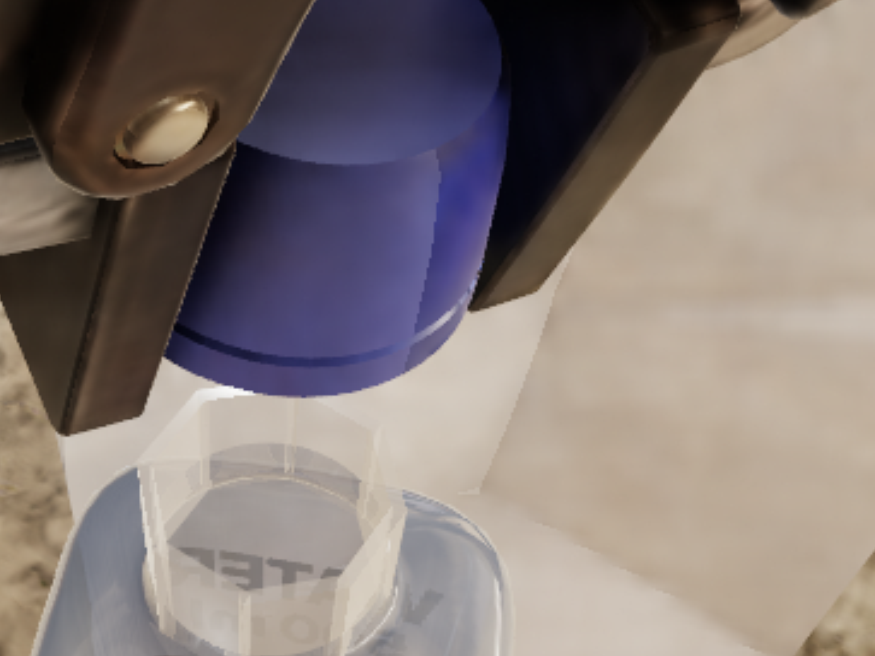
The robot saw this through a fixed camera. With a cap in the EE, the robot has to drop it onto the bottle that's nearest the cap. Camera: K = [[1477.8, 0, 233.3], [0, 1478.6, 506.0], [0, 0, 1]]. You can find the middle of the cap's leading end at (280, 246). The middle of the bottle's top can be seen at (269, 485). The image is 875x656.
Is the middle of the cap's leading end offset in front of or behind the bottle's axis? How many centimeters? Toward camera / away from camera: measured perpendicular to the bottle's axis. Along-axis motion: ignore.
behind, 0.47 cm

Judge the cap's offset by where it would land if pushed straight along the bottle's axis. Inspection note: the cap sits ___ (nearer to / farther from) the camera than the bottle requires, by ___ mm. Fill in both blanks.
Farther from, 4.7 mm

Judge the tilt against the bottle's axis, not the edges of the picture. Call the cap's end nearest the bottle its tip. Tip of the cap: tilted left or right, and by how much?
Left by 6°

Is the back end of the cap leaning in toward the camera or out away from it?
away

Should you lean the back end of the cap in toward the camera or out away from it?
toward

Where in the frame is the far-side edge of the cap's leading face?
(284, 110)

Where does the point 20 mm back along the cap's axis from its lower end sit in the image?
(318, 49)

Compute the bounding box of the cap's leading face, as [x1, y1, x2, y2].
[84, 109, 472, 404]

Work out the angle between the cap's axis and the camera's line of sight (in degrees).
43 deg

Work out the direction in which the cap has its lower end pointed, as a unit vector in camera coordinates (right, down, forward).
[-0.11, 0.53, 0.84]

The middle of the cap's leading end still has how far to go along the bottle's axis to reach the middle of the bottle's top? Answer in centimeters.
2.89 cm

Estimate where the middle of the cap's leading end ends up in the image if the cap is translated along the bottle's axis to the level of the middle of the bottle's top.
(272, 444)
